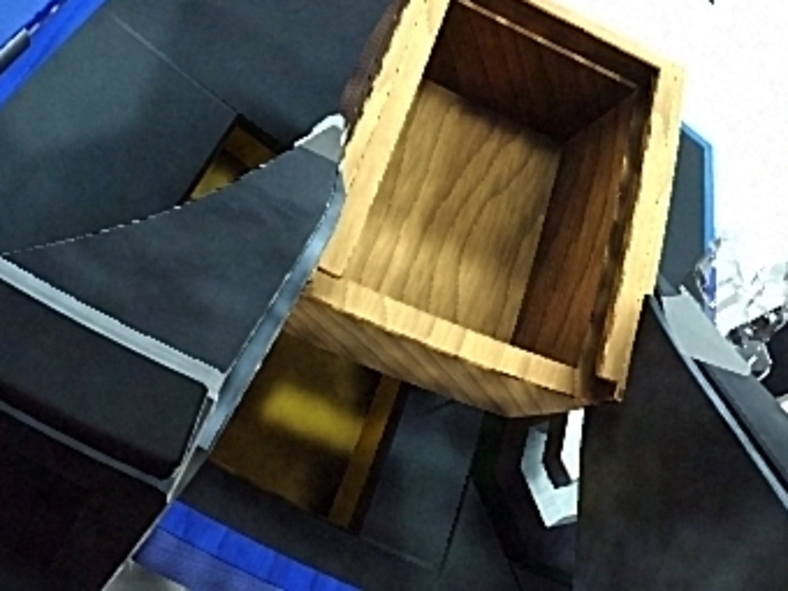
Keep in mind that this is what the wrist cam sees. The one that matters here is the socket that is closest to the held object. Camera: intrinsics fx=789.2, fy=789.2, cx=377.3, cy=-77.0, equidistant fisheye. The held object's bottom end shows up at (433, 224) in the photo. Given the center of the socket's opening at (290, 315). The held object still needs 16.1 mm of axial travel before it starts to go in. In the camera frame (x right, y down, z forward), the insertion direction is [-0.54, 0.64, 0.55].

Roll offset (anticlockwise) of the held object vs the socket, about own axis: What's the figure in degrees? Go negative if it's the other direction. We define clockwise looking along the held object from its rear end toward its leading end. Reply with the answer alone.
6
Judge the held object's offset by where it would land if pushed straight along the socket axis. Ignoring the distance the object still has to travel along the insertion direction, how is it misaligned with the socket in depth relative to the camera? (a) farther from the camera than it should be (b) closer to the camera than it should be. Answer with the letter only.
a
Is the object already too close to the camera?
No
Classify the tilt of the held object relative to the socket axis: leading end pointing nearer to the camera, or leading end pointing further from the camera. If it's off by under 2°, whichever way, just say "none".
further
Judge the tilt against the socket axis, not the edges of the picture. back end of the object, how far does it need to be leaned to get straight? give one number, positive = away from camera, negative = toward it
+19°
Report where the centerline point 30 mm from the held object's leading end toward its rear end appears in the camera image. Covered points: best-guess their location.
(515, 168)
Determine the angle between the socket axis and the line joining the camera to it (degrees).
33°
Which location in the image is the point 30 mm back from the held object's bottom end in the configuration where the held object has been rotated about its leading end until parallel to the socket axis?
(556, 140)
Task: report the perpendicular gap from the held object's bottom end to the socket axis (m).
0.0232 m
